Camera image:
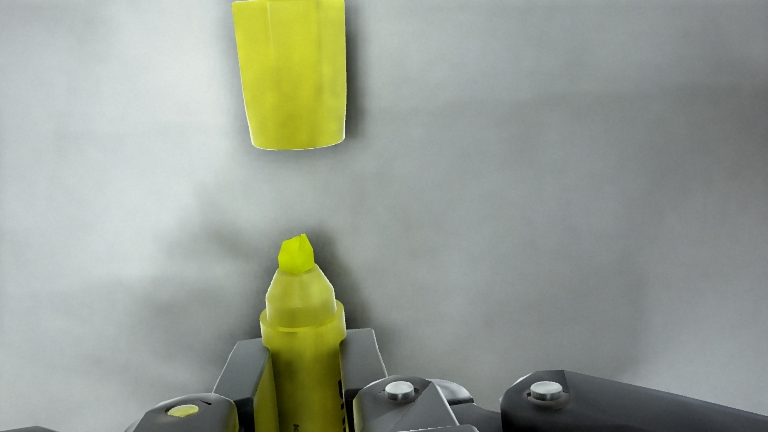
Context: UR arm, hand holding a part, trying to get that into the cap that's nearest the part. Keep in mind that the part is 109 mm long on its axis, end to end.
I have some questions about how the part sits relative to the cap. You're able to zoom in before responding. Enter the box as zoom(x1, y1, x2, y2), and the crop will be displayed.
zoom(160, 90, 460, 390)
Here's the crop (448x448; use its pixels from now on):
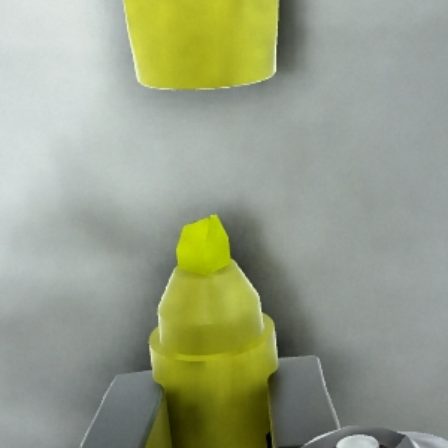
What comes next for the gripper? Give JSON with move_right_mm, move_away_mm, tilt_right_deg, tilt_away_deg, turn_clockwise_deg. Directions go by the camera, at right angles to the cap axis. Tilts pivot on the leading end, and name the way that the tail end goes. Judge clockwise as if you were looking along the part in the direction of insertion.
{"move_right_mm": 1.9, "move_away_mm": 0.2, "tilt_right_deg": -1, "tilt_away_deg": 1, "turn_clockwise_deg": 0}
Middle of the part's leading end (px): x=202, y=213
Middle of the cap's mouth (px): x=207, y=76
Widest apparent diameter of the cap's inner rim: 126 px
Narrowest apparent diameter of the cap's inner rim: 21 px
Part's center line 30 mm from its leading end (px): x=225, y=430
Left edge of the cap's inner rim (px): x=143, y=81
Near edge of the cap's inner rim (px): x=208, y=88
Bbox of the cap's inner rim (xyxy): [143, 66, 269, 89]
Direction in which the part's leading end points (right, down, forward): [-0.06, -0.96, -0.28]
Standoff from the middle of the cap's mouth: 16.7 mm
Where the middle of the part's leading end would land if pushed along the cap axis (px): x=190, y=78
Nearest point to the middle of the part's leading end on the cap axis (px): x=217, y=211
